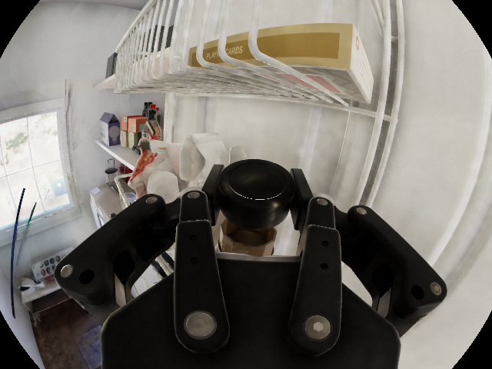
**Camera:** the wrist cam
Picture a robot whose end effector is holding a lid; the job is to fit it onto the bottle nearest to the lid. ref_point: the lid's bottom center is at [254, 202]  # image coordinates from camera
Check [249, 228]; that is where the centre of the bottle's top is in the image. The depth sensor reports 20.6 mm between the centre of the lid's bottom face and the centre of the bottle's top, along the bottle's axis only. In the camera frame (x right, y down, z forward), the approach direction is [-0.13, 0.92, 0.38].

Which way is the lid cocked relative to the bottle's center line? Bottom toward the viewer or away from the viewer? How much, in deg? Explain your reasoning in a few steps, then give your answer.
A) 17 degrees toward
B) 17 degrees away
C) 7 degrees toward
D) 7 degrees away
If it were straight, the lid would be seen about 63° from end-on
It's seen about 46° from end-on
Its top leans 63 - 46 = 17° toward the viewer, so its bottom points away from the viewer
Final answer: B
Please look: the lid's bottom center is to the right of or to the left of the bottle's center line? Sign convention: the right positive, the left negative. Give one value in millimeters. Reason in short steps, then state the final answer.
Bottom at [254, 202], bottle at [249, 228]
Gap along the axis ≈ 20.6 mm
Pushed straight on, it lands at [250, 228]
Its miss has a component of 0.8 px to the right
Scale that way ≈ 1.47 px/mm
Offset = 0.8 / 1.47 = 0.5 mm
Final answer: 0.5
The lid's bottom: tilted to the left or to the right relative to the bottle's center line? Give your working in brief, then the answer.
Bottom at [254, 202]
10 mm back along its center line: [255, 190]
If it were straight, that would be at [257, 187]
The difference has a component of 1.0 px to the left
At about 1.67 px/mm, that's 1.0 / 1.67 = 0.6 mm
Its top leans asin(0.6 / 10) = 3° that way, so its bottom points to the right
Final answer: Right
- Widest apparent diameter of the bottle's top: 56 px
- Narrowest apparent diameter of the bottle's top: 32 px
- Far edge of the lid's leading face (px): [257, 180]
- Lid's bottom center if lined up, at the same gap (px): [253, 201]
